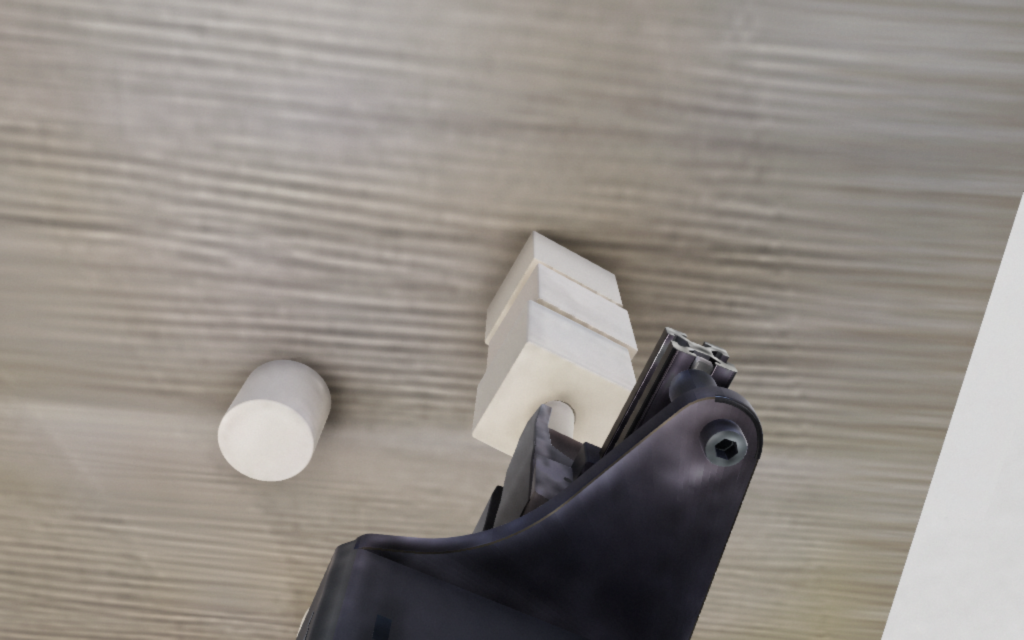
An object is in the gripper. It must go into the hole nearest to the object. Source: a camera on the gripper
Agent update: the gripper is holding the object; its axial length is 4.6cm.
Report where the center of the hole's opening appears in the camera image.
(555, 418)
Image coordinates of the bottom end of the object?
(555, 417)
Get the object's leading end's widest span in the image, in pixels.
37 px
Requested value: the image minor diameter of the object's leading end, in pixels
34 px
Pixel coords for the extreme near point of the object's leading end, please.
(554, 400)
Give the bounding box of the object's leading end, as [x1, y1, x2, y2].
[537, 400, 574, 434]
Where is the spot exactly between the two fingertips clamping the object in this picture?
(557, 485)
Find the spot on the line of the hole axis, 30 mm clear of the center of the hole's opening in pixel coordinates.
(560, 485)
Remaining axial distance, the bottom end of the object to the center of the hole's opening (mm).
4.3 mm
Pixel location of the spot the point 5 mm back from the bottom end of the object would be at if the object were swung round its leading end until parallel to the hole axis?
(556, 427)
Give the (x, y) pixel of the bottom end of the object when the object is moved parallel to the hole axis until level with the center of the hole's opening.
(555, 408)
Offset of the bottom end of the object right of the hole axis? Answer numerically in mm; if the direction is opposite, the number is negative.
0.0
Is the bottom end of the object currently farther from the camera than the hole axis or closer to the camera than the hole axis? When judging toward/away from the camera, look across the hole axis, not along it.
Closer
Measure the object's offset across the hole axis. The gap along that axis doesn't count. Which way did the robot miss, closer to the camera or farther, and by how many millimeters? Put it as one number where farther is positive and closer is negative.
-2.5 mm
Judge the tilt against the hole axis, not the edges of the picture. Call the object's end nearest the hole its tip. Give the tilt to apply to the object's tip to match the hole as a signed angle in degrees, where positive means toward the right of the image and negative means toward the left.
-4°
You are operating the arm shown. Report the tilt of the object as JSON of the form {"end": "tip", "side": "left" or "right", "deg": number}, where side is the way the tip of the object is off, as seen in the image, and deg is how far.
{"end": "tip", "side": "right", "deg": 4}
